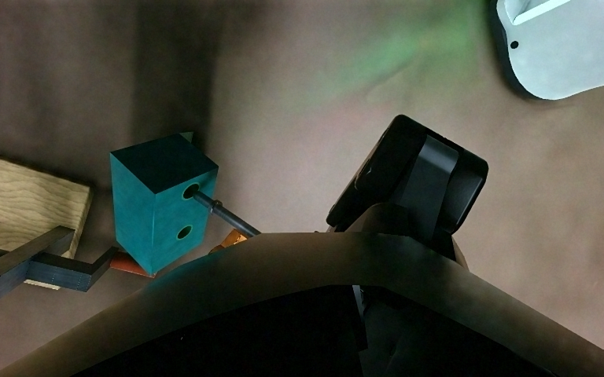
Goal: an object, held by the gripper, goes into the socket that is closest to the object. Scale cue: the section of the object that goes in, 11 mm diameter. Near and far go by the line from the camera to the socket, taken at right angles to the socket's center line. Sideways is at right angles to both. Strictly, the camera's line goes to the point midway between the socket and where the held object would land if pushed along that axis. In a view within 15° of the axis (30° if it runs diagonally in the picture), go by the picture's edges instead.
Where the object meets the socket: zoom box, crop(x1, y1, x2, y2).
crop(160, 150, 260, 250)
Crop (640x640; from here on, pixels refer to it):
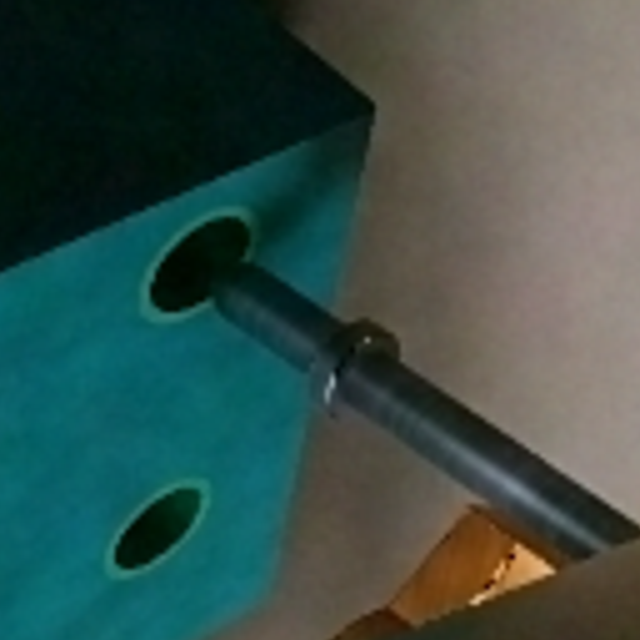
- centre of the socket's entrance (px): (200, 265)
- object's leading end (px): (224, 279)
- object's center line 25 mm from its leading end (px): (385, 391)
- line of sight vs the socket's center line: 60 degrees
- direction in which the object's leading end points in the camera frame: [-0.82, -0.48, 0.33]
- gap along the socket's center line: 0.0014 m
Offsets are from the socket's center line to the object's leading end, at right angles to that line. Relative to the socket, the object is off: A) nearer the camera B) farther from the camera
B
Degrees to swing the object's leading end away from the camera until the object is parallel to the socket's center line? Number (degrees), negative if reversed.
-6
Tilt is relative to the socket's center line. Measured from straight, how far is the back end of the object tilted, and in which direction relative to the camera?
6°, toward the camera
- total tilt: 8 degrees
